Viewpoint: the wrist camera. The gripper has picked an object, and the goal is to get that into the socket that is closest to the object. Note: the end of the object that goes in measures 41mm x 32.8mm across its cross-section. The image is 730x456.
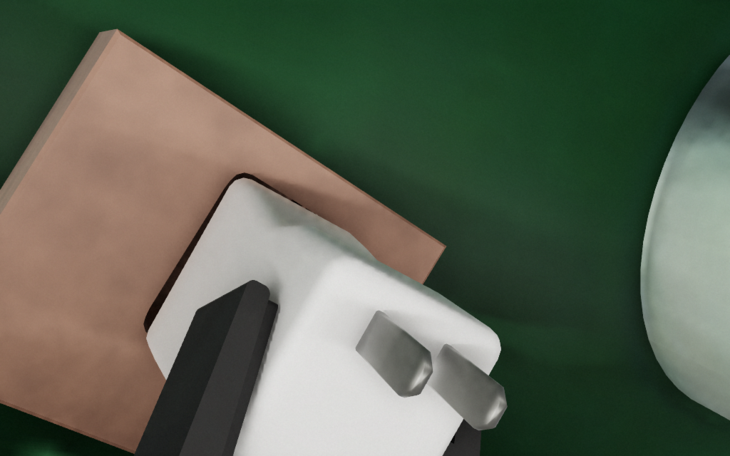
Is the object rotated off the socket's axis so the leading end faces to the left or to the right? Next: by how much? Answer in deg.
Right, 1°

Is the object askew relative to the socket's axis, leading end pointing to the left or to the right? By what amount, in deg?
Right, 1°

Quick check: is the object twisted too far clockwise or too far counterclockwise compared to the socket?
counterclockwise

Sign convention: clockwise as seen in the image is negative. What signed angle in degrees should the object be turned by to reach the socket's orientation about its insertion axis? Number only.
-3

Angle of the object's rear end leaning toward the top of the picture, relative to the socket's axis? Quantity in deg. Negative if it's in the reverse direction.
-1

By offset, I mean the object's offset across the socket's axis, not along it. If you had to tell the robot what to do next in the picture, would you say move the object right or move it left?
I'd say move it right.

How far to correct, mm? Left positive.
-1.3 mm

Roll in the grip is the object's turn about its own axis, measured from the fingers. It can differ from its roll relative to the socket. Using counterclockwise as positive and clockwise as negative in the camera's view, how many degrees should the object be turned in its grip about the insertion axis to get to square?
-2°

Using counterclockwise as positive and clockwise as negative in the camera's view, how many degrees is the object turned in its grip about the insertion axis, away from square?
+2°

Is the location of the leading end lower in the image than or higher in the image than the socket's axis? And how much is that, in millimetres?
Higher, 1.1 mm

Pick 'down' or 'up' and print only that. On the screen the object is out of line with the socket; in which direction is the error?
up

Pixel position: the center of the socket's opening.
(250, 281)

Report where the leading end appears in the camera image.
(253, 287)

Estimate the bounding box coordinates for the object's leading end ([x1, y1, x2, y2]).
[140, 171, 357, 392]

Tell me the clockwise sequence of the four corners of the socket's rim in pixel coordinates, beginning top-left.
(238, 166), (355, 238), (262, 388), (136, 329)

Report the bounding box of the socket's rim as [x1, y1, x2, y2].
[136, 166, 355, 388]

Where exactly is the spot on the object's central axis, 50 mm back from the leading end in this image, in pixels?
(330, 385)

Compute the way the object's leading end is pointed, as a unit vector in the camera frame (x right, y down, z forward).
[-0.38, -0.24, 0.90]

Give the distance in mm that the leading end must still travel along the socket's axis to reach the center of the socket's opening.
7.0 mm

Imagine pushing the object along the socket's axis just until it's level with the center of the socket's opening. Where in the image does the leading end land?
(245, 277)

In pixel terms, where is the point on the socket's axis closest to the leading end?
(259, 291)
